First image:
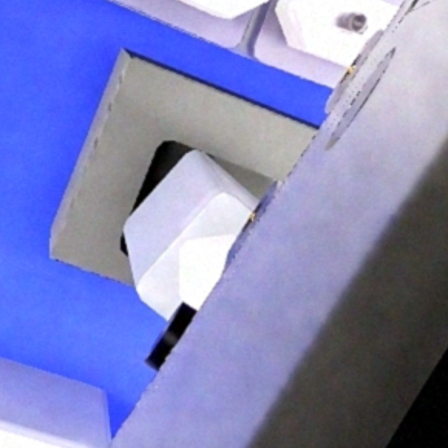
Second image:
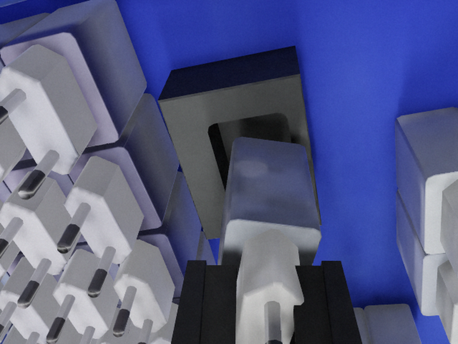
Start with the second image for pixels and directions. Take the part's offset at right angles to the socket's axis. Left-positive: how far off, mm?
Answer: -2.0 mm

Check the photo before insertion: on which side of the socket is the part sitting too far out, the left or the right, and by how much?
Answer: The right, 2.0 mm

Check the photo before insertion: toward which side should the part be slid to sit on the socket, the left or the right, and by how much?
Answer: The left, 2.0 mm

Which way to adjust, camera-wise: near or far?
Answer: Near.

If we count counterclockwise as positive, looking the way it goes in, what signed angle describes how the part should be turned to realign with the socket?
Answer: 20°

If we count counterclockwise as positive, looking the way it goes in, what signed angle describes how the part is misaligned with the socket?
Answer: -20°

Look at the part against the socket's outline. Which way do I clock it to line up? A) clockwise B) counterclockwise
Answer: B
